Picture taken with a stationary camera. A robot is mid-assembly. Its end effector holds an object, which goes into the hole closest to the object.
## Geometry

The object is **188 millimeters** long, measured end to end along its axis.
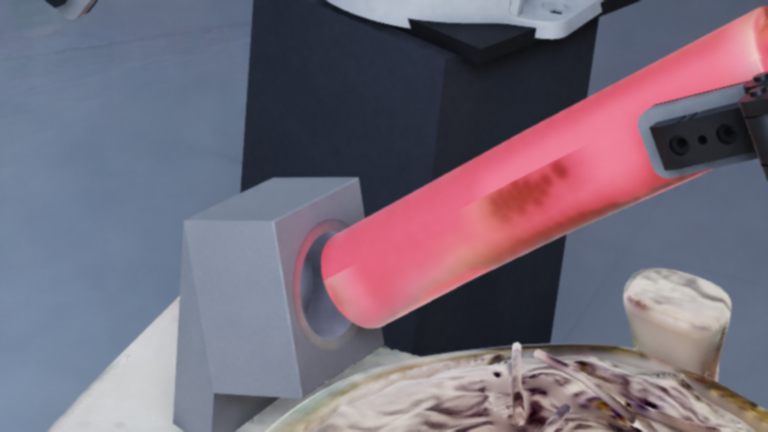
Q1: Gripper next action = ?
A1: Swing the object's rear end 22° down in the image and 10° farther from the camera, pivoting on its leading end. Shift the object 1.7 mm down in the image and 3.4 mm closer to the camera. Then push it straight in.
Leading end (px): [357, 281]
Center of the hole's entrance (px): [331, 285]
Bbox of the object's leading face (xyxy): [319, 233, 394, 329]
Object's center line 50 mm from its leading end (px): [458, 228]
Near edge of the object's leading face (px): [321, 283]
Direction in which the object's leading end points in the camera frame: [-0.70, 0.38, 0.61]
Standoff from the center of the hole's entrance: 8.7 mm
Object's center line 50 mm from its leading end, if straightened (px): [480, 284]
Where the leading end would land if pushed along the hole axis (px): [337, 281]
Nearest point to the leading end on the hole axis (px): [352, 286]
